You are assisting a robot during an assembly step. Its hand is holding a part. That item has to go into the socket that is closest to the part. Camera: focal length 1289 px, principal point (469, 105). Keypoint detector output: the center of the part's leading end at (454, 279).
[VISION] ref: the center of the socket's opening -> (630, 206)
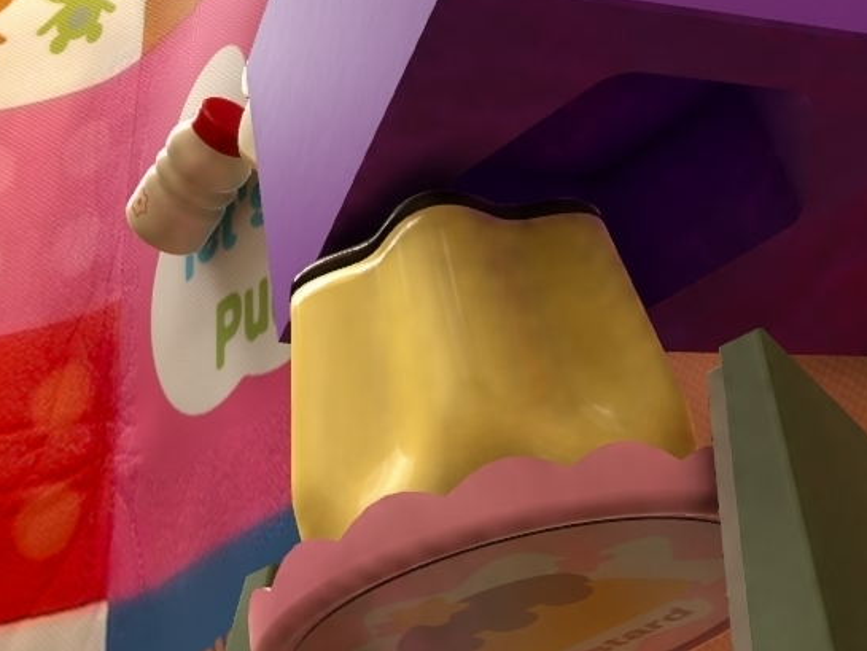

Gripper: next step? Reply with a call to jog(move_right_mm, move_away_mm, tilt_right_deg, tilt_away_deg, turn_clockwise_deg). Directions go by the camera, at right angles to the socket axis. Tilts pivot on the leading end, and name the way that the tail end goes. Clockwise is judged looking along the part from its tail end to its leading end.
jog(23.3, -1.1, 0, -1, 0)
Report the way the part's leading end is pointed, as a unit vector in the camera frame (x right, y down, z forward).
[-0.20, -0.75, 0.63]
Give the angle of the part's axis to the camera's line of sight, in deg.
58°
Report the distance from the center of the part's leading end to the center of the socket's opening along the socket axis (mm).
2.4 mm
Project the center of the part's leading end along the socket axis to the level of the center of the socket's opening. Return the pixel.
(450, 263)
